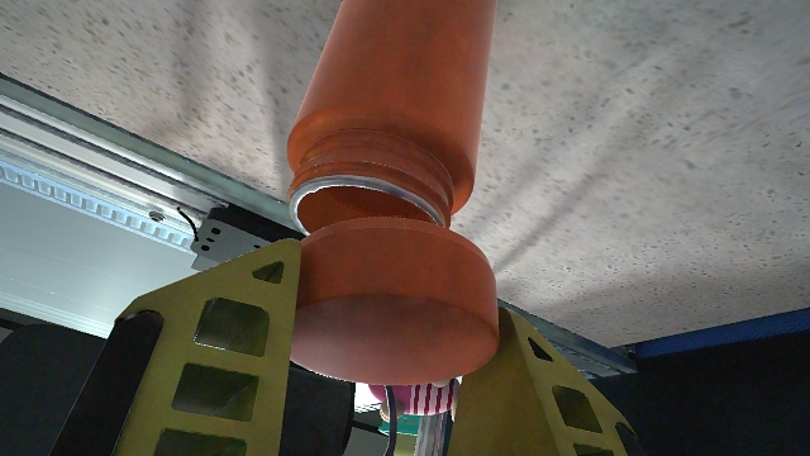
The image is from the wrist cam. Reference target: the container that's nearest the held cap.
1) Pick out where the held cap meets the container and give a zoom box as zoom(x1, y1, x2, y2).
zoom(150, 70, 520, 440)
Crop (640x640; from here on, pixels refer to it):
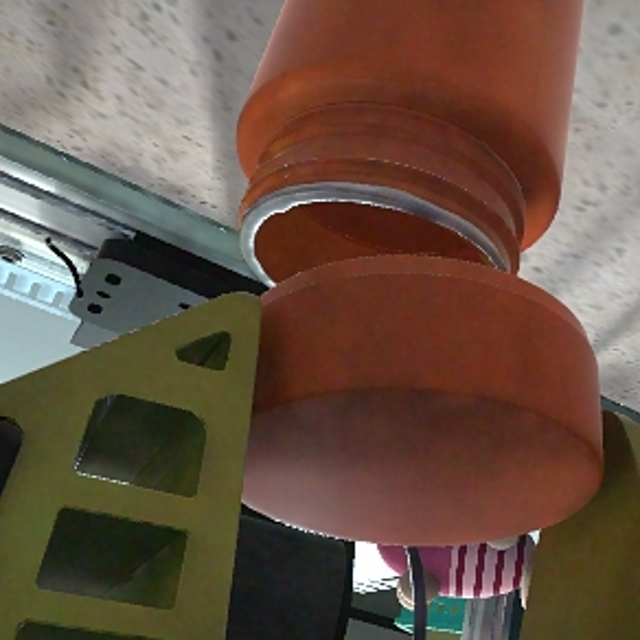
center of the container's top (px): (372, 274)
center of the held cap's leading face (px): (413, 361)
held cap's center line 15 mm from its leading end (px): (409, 459)
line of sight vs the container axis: 61°
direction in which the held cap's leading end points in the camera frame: [0.03, -0.80, 0.60]
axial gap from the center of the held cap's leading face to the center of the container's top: 12.2 mm
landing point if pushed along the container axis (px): (429, 287)
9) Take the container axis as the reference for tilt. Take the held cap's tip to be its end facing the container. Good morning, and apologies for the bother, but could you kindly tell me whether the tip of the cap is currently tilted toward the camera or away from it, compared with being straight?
Away
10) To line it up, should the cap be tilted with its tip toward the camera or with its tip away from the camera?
Tilt it 7° with its tip toward the camera.
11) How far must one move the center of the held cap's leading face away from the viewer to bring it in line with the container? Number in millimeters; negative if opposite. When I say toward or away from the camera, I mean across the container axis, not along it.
-0.1
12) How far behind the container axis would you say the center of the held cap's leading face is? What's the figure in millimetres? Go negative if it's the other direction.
0.1
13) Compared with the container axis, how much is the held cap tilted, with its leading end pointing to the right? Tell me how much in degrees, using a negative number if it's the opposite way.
-8
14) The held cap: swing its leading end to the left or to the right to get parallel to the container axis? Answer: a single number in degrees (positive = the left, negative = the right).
-8
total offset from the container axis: 8.7 mm
